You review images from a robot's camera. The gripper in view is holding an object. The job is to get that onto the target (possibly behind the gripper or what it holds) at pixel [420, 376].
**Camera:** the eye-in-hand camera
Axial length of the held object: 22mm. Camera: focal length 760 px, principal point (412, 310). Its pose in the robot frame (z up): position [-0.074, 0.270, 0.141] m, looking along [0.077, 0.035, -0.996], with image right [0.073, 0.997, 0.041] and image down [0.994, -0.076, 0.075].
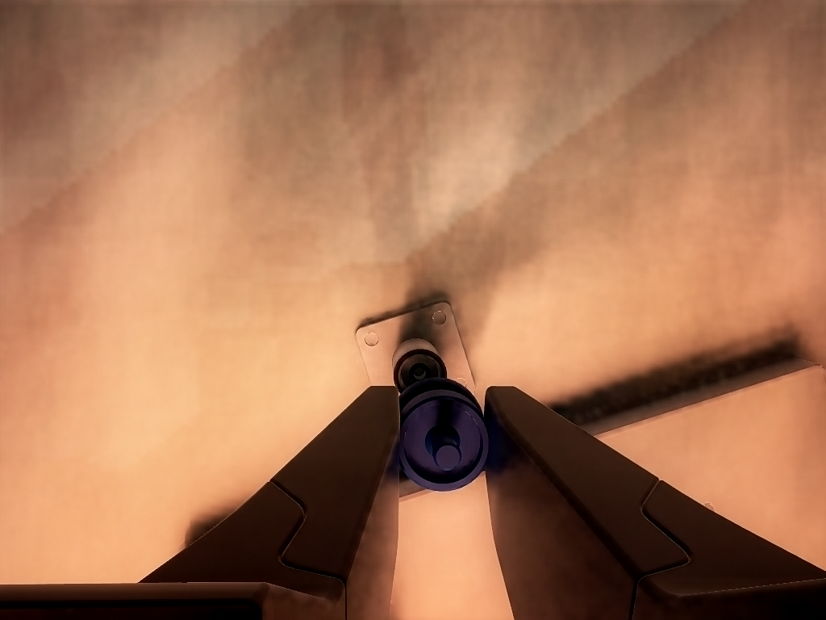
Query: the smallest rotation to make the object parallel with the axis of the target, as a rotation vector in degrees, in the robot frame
[0, 1, 0]
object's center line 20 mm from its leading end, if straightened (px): (447, 457)

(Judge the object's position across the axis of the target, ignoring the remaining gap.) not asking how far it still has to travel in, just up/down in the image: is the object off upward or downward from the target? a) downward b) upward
a

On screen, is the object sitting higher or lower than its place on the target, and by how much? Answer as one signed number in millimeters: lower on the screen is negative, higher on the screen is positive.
-7.2 mm

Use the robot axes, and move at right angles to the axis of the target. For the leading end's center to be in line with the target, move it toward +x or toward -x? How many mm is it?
-x, 7.4 mm

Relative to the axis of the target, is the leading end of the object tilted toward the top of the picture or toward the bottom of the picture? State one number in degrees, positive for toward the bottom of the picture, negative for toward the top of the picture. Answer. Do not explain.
1.3
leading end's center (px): (436, 422)
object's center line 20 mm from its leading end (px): (446, 453)
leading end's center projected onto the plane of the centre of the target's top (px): (435, 421)

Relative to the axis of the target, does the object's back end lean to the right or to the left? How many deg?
left, 0.2°
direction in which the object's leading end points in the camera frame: [-0.04, -0.05, 1.00]

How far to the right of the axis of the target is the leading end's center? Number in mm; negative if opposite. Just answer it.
2.4

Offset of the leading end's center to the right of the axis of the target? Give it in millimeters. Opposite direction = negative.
2.4
